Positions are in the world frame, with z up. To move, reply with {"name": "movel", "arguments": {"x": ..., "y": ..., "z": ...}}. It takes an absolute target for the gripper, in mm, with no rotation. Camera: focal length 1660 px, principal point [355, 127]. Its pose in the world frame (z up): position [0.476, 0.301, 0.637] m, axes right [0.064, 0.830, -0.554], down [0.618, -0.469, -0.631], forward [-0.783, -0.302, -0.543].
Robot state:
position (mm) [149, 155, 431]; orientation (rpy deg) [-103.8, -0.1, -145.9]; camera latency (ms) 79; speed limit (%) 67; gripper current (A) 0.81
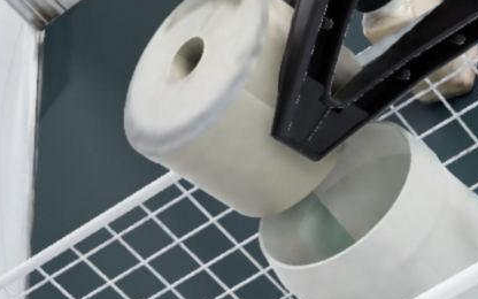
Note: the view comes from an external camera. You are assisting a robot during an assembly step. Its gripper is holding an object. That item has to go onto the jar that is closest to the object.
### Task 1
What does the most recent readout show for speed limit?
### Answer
67%
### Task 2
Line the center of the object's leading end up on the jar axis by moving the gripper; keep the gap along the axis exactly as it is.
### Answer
{"name": "movel", "arguments": {"x": 174, "y": 163, "z": 431}}
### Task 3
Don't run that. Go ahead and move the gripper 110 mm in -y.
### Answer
{"name": "movel", "arguments": {"x": 149, "y": 45, "z": 431}}
